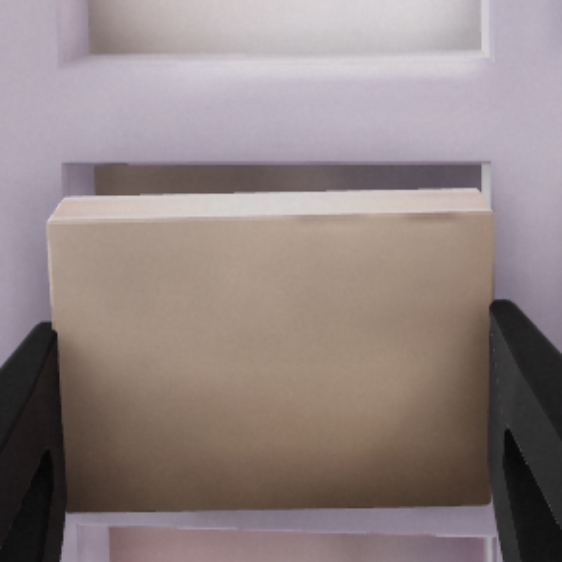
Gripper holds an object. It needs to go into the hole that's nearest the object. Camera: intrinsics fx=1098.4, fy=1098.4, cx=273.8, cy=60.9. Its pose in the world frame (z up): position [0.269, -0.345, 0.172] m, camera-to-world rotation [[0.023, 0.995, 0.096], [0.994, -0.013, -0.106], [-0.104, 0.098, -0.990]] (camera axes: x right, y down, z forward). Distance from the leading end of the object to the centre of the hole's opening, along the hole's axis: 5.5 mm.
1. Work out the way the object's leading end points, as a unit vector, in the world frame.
[-0.07, -0.10, -0.99]
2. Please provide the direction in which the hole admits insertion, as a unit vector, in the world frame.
[0.00, 0.00, -1.00]
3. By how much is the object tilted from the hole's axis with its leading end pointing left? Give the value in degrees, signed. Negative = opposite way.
6.5
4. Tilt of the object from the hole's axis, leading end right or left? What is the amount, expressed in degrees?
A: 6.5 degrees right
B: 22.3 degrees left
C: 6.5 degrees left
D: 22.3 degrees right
C
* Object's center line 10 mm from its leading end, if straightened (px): (265, 361)
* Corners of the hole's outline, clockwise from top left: (63, 164), (492, 162), (493, 470), (76, 459)
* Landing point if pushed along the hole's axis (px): (278, 318)
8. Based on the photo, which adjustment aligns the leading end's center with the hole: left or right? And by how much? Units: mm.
Left, 0.2 mm
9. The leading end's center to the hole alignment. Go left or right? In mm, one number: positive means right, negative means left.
-0.2
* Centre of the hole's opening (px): (277, 316)
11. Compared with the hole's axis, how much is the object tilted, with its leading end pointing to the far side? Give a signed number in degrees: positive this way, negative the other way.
-2.3
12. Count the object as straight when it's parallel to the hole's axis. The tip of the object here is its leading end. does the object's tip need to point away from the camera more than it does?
yes
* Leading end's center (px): (274, 332)
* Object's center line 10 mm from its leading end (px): (273, 367)
